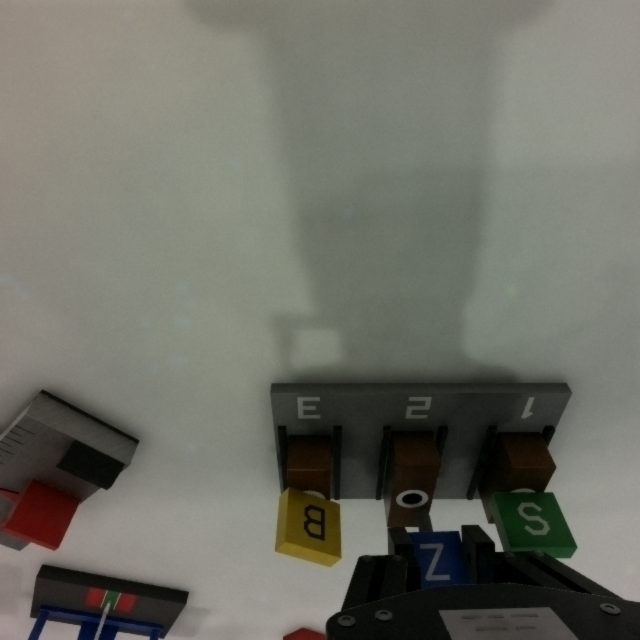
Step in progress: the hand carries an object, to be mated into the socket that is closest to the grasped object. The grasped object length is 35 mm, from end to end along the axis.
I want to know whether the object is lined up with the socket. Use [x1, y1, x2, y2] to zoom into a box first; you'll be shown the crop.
[380, 480, 490, 590]
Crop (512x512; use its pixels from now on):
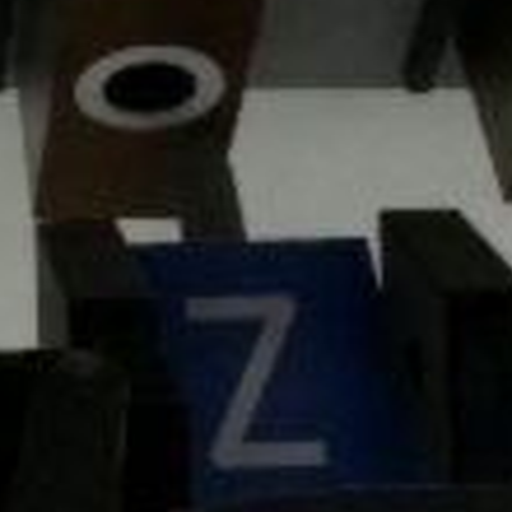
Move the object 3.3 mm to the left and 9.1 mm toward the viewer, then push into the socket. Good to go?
Not yet. Tilt the object's rear end 4.9° toward the viewer, pivoting on its leading end. Then make that move, and push it straight in.
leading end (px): (195, 144)
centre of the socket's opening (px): (149, 88)
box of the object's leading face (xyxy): [168, 131, 222, 156]
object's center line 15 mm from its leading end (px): (227, 305)
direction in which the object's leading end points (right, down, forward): [-0.02, -0.66, 0.75]
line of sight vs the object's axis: 65.5°
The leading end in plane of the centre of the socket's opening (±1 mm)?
yes
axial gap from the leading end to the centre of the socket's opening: 0.9 mm
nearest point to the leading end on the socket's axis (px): (151, 96)
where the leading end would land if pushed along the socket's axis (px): (194, 135)
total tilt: 5.0°
